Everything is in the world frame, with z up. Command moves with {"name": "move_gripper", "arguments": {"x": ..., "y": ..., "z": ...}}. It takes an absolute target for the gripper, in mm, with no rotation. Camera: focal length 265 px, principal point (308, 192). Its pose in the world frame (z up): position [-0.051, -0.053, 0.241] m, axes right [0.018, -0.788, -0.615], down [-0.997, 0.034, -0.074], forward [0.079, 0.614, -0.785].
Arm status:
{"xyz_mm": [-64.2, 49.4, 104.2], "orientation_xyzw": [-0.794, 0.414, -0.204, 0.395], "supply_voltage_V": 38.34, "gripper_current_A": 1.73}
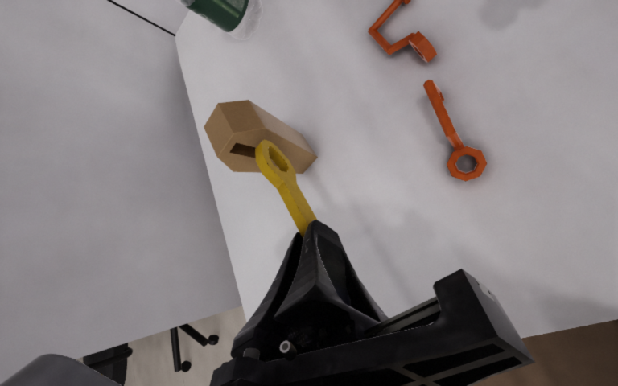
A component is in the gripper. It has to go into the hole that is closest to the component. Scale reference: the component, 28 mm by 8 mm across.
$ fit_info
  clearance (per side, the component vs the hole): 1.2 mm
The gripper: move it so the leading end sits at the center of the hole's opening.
{"name": "move_gripper", "arguments": {"x": -67.1, "y": 69.2, "z": 102.5}}
